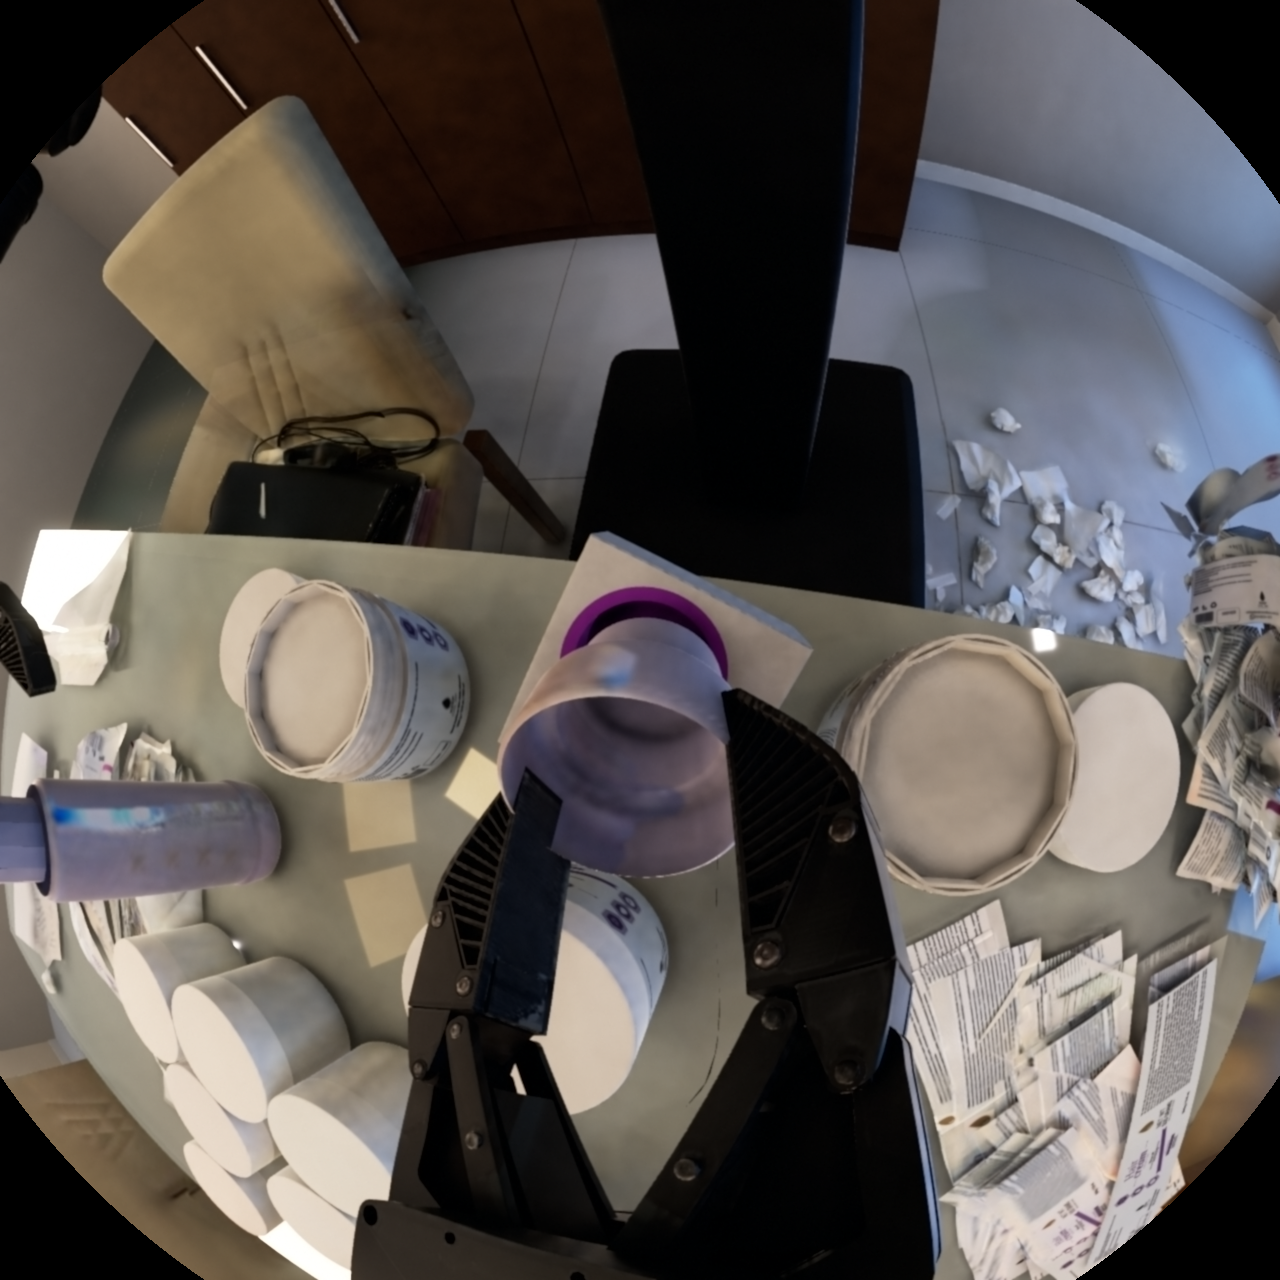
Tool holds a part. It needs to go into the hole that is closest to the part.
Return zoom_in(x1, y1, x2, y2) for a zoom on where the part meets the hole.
zoom_in(440, 470, 820, 850)
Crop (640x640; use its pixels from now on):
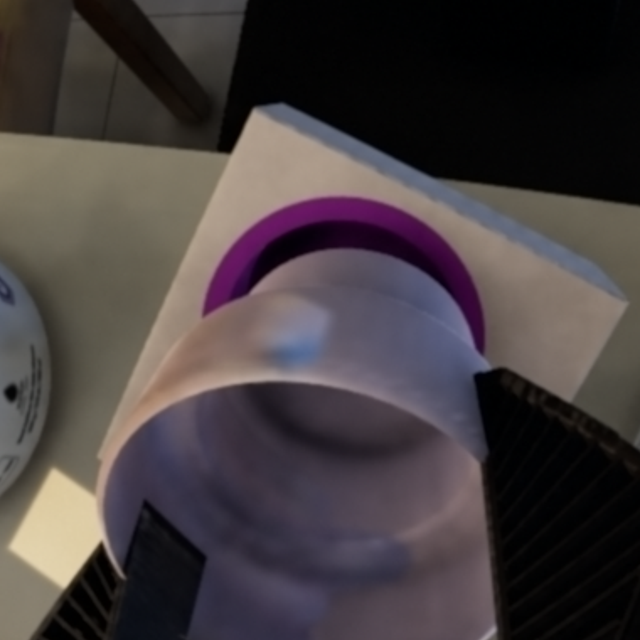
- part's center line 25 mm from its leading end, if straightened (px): x=343, y=396
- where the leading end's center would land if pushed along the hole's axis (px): x=356, y=344
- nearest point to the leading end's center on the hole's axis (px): x=338, y=346
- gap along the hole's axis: 5 mm
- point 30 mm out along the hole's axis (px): x=325, y=389
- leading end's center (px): x=354, y=352
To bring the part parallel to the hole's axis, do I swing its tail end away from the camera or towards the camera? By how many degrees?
15 degrees towards
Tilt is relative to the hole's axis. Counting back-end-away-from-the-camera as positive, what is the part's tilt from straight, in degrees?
15 degrees
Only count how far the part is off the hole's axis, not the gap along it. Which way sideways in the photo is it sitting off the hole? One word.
right
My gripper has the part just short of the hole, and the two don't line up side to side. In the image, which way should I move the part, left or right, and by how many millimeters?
Left, 3 mm
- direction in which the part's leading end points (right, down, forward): [0.14, -0.46, 0.88]
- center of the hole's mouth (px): x=341, y=339
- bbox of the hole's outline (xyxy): [223, 220, 461, 449]
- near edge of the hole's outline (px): x=373, y=224
